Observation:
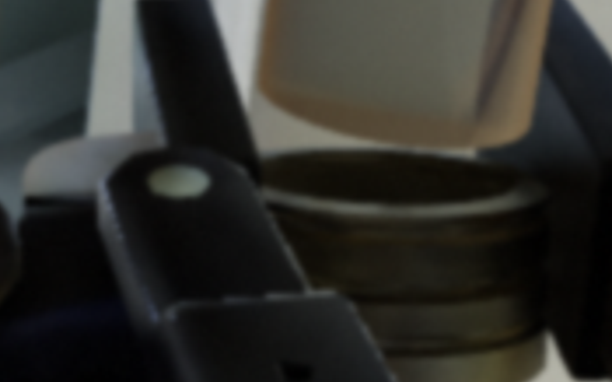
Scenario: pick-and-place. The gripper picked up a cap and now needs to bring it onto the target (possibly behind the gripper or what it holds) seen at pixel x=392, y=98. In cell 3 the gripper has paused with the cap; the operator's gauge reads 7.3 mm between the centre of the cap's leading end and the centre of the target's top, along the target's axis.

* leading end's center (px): (379, 175)
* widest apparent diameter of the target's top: 277 px
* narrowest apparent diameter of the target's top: 85 px
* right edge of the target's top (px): (531, 121)
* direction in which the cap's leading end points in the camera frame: [0.01, -1.00, -0.07]
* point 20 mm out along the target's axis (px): (362, 297)
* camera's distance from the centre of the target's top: 15.7 cm
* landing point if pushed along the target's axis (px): (390, 101)
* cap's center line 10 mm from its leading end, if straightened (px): (364, 274)
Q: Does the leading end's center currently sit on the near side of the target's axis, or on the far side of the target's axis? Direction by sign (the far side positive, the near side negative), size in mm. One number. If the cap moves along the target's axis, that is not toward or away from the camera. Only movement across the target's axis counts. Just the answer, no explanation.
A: -0.7
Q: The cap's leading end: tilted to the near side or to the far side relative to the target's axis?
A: far side
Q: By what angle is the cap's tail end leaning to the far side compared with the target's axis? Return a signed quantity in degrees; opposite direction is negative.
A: -9
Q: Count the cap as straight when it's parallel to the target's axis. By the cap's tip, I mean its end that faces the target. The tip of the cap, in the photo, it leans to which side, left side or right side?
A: left
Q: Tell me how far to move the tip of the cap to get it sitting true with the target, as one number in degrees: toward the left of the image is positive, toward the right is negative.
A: -7°
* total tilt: 11 degrees
